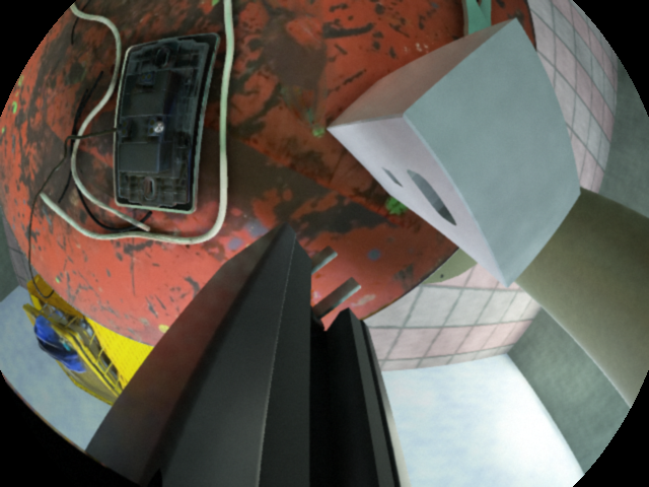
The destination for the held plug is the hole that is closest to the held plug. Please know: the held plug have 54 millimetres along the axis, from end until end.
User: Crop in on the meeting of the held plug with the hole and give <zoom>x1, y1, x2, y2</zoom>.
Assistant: <zoom>280, 110, 490, 320</zoom>
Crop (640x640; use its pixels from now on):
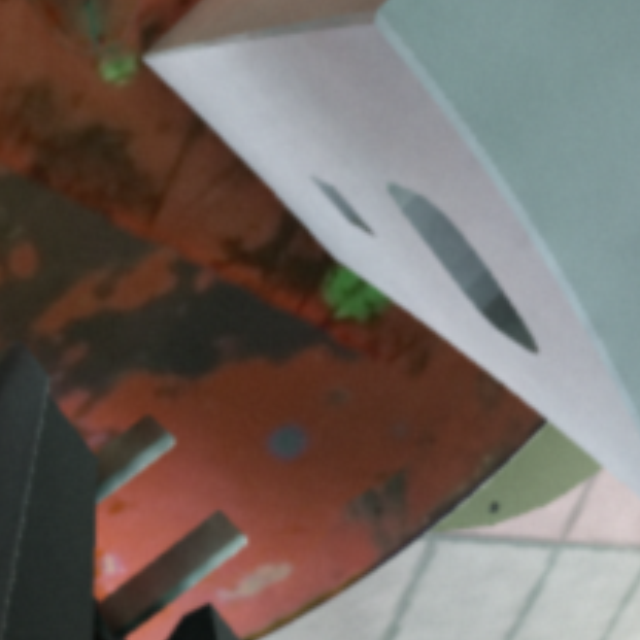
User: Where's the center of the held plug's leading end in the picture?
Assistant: (200, 477)
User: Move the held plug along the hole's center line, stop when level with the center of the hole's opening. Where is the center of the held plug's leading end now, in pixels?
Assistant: (453, 235)
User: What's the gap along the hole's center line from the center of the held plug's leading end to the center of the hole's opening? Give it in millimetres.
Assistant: 32.9 mm
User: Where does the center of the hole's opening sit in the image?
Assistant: (465, 269)
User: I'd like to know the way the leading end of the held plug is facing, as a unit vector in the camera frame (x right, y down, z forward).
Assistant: [0.79, -0.61, 0.06]
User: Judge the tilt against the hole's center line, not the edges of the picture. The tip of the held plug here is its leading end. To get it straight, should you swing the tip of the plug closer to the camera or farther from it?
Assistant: closer
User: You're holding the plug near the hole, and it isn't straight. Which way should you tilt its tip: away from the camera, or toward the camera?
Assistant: toward
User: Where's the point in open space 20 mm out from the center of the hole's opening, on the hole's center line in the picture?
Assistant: (324, 405)
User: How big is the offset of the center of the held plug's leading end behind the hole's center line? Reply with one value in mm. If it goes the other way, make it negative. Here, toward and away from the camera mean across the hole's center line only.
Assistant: -6.8
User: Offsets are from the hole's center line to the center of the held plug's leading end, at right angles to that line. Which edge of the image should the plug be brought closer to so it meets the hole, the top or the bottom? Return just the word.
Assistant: bottom
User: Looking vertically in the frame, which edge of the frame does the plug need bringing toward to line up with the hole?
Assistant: The bottom edge
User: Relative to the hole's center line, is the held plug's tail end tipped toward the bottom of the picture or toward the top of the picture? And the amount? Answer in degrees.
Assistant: 4 deg up
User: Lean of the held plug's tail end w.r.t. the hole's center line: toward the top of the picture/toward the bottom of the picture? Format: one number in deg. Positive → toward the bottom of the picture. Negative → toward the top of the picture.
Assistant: -4
